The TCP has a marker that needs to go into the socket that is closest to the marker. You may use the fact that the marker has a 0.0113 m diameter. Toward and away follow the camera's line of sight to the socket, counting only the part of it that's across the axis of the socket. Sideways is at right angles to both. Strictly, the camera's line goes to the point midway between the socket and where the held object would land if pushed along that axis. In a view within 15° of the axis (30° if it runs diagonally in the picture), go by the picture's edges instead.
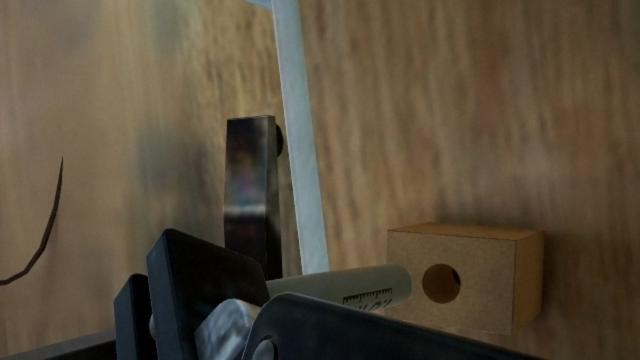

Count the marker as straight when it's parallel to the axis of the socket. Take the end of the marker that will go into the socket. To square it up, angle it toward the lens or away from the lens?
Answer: Away from the lens
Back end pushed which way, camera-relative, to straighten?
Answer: Toward the camera.
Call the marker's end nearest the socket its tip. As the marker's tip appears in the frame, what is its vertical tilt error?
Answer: Tip tilted down
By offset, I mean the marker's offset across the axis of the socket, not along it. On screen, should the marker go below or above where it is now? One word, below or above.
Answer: below
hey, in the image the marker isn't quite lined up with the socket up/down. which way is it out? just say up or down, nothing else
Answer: up
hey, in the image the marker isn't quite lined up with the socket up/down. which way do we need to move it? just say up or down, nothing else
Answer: down
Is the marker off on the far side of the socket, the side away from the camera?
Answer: Yes
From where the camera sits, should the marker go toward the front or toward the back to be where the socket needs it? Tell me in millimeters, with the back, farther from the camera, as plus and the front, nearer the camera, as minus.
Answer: -2 mm
